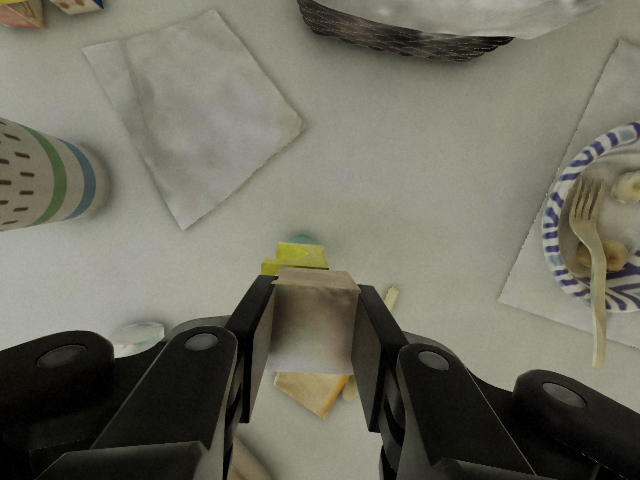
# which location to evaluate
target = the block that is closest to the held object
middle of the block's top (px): x=293, y=298
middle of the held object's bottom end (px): x=311, y=301
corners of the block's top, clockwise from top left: x=261, y=262, x=329, y=267, x=323, y=331, x=257, y=327
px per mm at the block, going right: 2.3
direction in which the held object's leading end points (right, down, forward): [-0.04, -0.08, 1.00]
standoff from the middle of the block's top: 4 mm
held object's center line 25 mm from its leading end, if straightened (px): x=311, y=331
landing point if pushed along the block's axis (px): x=311, y=298
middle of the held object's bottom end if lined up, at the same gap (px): x=292, y=301
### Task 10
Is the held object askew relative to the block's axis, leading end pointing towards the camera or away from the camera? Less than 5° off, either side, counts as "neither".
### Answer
neither
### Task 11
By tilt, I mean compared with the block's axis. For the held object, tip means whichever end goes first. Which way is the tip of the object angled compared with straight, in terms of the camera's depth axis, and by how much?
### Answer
Away from the camera, 4°
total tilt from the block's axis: 4°
